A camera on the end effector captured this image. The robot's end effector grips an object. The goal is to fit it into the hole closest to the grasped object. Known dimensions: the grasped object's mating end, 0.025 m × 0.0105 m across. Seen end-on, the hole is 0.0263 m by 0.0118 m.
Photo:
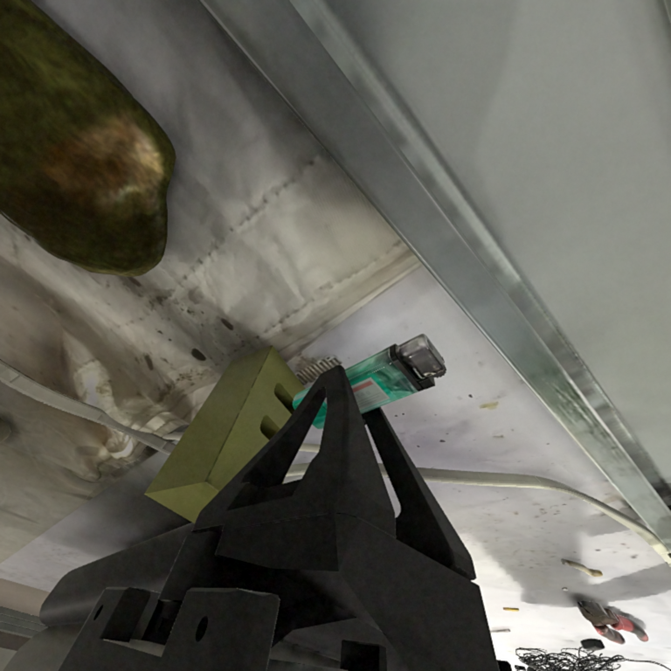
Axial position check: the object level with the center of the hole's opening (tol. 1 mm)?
no
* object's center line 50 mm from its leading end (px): [380, 379]
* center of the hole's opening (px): [274, 434]
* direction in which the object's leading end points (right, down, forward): [-0.75, 0.45, 0.48]
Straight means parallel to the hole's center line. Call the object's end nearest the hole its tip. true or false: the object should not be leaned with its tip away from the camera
true
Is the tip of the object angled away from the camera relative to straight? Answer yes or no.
yes
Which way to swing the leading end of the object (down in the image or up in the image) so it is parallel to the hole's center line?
up
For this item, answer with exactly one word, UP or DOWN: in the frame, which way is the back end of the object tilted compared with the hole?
UP
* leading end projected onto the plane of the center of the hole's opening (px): [271, 422]
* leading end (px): [307, 412]
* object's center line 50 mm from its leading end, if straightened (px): [391, 389]
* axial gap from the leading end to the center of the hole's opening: 26.0 mm
